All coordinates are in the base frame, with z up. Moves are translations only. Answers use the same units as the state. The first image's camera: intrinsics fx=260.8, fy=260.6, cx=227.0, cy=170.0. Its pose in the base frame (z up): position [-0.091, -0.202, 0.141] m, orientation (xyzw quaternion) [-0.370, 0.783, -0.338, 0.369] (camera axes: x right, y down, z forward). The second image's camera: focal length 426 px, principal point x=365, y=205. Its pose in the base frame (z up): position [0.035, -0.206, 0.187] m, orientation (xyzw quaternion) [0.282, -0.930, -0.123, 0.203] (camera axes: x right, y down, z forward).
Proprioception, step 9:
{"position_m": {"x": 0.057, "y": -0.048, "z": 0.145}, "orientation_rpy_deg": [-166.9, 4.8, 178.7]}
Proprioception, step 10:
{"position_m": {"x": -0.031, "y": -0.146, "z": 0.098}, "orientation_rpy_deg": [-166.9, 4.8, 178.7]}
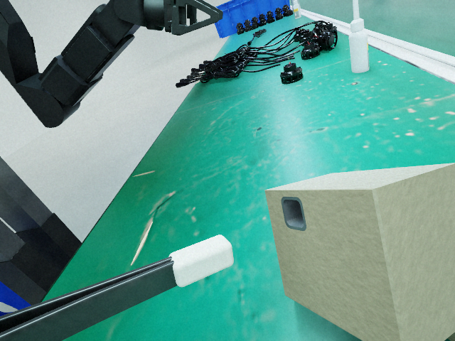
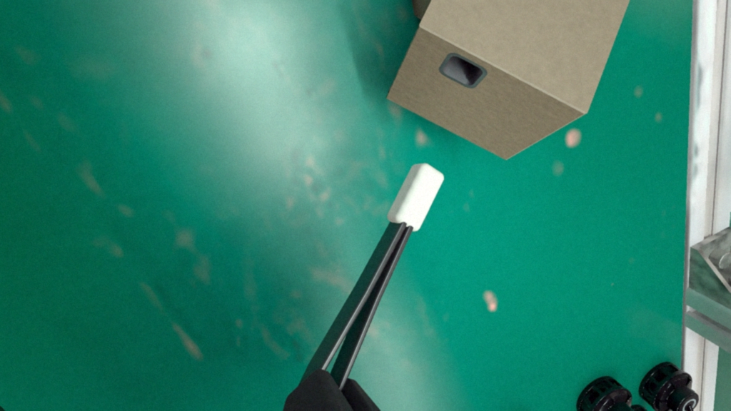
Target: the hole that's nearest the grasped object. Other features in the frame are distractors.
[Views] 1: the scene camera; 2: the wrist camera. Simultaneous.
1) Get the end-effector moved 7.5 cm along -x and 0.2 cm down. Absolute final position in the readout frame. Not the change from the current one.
{"x": -0.106, "y": -0.146, "z": 0.096}

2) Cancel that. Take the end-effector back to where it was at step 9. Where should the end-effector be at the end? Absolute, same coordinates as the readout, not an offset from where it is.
{"x": 0.057, "y": -0.048, "z": 0.145}

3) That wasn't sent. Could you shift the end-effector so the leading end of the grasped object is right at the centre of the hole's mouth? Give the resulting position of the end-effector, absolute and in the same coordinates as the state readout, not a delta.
{"x": -0.026, "y": -0.175, "z": 0.089}
